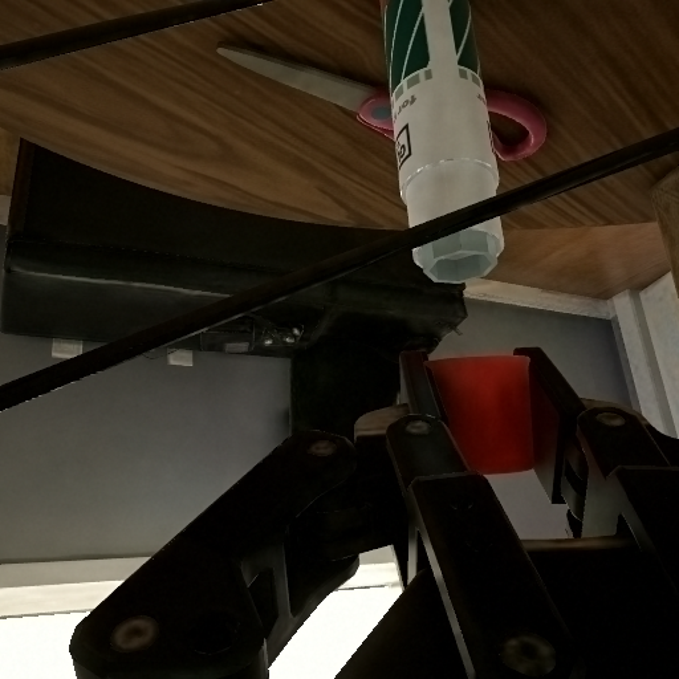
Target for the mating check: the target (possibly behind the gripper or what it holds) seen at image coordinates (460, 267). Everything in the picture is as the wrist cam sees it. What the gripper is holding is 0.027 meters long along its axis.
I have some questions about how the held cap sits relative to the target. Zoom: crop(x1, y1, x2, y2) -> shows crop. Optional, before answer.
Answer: crop(339, 200, 679, 540)
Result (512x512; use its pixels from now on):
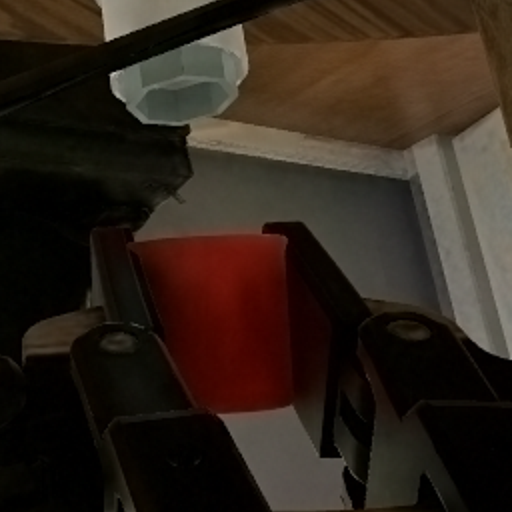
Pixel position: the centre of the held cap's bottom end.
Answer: [202, 241]
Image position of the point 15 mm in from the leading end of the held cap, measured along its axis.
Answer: [208, 334]
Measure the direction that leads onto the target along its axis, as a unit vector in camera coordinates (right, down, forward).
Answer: [-0.06, -0.93, 0.36]
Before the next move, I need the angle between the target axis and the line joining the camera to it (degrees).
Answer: 64°
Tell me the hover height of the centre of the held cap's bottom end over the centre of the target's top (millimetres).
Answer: 25 mm
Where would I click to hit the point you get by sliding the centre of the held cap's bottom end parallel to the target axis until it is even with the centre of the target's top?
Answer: [184, 105]
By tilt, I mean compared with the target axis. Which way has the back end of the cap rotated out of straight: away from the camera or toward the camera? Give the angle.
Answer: Away from the camera, 14°
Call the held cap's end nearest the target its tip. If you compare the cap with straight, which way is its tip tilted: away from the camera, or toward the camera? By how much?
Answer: Toward the camera, 14 degrees
